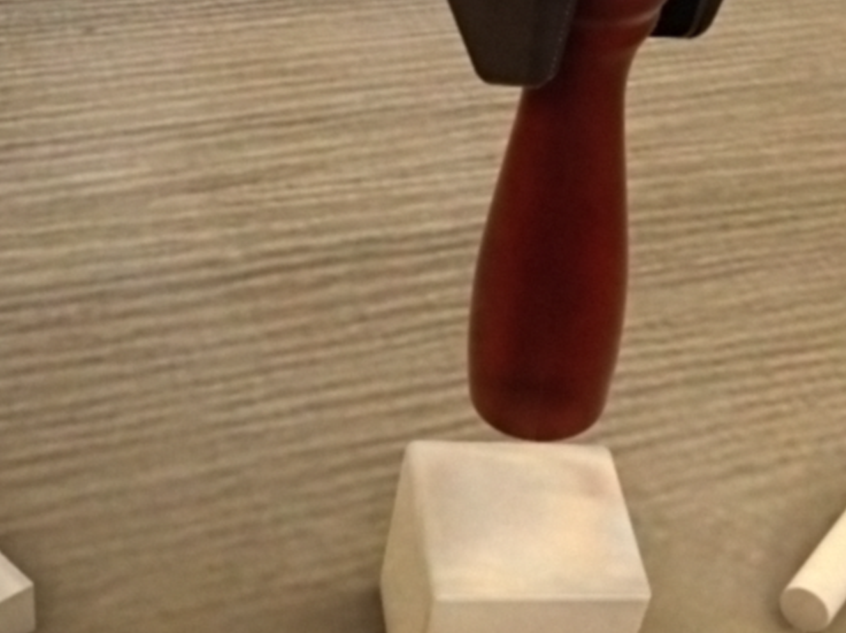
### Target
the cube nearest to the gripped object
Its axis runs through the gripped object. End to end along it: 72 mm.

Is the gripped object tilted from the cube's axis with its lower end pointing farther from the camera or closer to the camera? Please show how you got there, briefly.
Lower end at (537, 396)
50 mm back along its center line: (572, 62)
If it were straight, that would be at (620, 55)
The difference has a component of 16.7 px closer to the camera
At about 4.59 px/mm, that's 16.7 / 4.59 = 3.6 mm
Its tail end leans asin(3.6 / 50) = 4° that way, so its lower end points farther from the camera
Final answer: Farther
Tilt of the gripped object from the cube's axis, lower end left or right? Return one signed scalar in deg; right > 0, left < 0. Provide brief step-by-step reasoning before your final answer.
Lower end at (537, 396)
50 mm back along its center line: (572, 62)
If it were straight, that would be at (620, 55)
The difference has a component of 44.3 px left
At about 9.27 px/mm, that's 44.3 / 9.27 = 4.8 mm
Its tail end leans asin(4.8 / 50) = 6° that way, so its lower end points right
Final answer: 6
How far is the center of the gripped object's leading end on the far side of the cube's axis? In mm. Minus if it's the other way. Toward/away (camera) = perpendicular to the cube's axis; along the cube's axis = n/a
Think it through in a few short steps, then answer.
Lower end at (537, 396), cube at (527, 512)
Gap along the axis ≈ 17.8 mm
Pushed straight on, it lands at (513, 494)
Its miss has a component of 14.7 px farther from the camera
Scale that way ≈ 5.11 px/mm
Offset = 14.7 / 5.11 = 2.9 mm
Final answer: 2.9
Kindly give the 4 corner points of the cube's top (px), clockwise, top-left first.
(405, 436), (610, 439), (654, 592), (433, 594)
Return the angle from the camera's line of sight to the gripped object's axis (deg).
46 degrees
